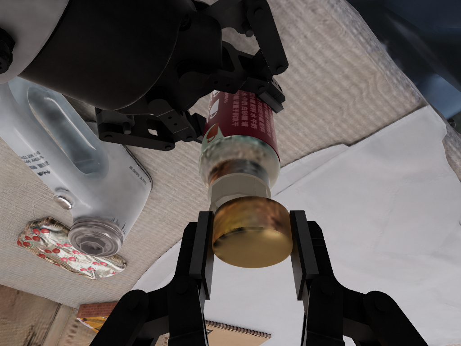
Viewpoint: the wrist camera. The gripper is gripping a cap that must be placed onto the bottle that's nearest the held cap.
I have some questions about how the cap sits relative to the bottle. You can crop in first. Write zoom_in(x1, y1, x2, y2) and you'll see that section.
zoom_in(140, 130, 300, 290)
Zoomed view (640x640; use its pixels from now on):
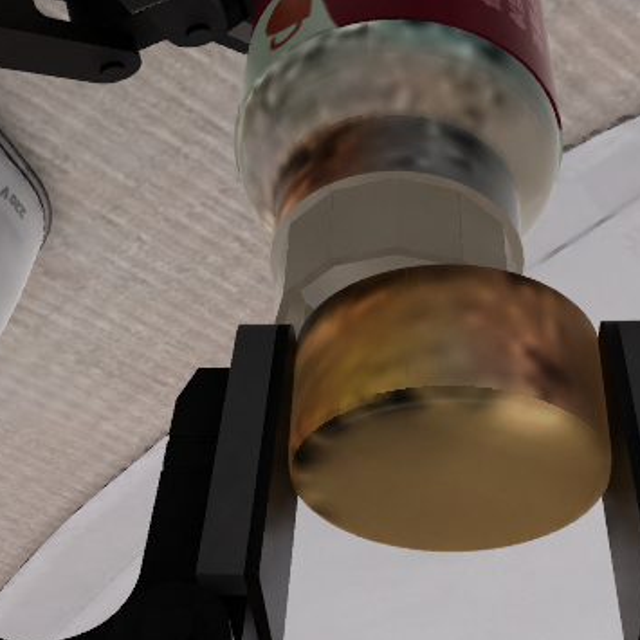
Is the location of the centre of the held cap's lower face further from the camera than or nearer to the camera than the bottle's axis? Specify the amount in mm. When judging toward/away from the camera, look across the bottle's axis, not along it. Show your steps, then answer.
Leading end at (446, 357), bottle at (395, 336)
Gap along the axis ≈ 5.7 mm
Pushed straight on, it lands at (445, 325)
Its miss has a component of 10.0 px nearer to the camera
Scale that way ≈ 4.78 px/mm
Offset = 10.0 / 4.78 = 2.1 mm
=> Nearer, 2.1 mm
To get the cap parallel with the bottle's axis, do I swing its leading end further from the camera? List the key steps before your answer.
If it were straight, the cap would be seen about 50° from end-on
It's seen about 56° from end-on
Its tail end leans 56 - 50 = 6° further from the camera, so its leading end points nearer to the camera
=> Yes
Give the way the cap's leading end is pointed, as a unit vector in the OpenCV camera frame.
[0.03, -0.73, 0.69]
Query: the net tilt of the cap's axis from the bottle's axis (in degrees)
5°
